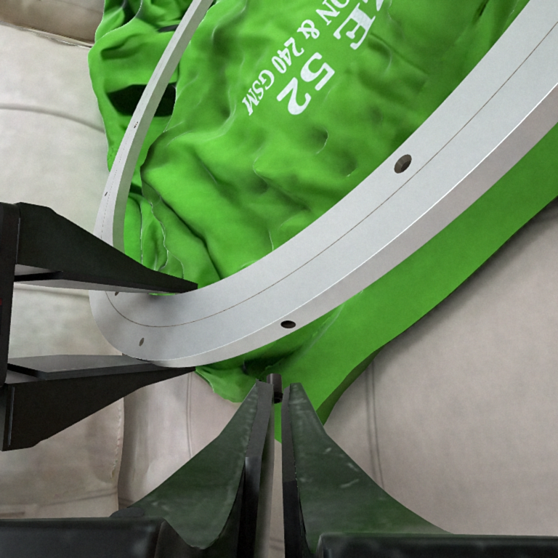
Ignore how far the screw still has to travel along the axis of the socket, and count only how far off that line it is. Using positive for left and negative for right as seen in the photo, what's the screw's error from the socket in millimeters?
+3.3 mm

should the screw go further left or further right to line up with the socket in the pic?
further right

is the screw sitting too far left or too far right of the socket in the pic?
too far left

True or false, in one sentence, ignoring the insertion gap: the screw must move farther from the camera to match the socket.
False, it must not move farther from the camera.

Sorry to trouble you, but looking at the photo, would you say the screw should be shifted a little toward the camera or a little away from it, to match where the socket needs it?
toward

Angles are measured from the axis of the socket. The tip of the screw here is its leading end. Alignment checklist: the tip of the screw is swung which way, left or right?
left
